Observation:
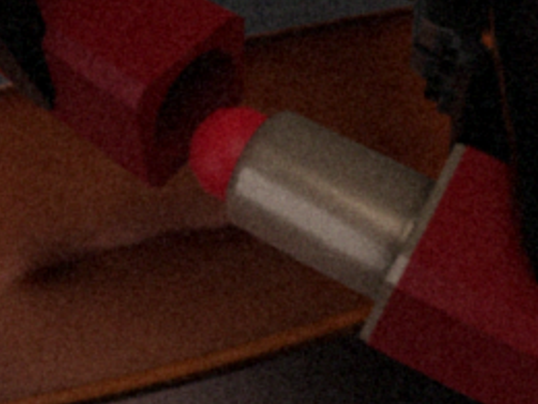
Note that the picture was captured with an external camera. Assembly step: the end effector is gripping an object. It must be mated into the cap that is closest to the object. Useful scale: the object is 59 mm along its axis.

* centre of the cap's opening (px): [196, 103]
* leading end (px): [200, 134]
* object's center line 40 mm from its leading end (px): [488, 282]
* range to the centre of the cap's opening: 8.2 cm
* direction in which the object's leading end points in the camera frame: [-0.84, -0.41, 0.35]
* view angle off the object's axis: 66°
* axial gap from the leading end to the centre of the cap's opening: 4 mm
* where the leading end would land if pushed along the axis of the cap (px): [178, 121]

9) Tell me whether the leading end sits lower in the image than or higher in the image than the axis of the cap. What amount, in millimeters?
lower, 3 mm

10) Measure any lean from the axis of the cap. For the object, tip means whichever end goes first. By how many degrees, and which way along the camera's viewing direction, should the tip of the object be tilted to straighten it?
2° away from the camera

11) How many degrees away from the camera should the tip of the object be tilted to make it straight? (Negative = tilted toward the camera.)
2°

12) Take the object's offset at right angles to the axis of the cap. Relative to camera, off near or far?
Near

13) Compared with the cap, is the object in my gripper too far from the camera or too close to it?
It's too close to the camera.

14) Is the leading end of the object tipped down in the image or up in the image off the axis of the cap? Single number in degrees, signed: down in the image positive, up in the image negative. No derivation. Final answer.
5

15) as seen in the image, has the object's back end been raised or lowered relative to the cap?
it's been raised.
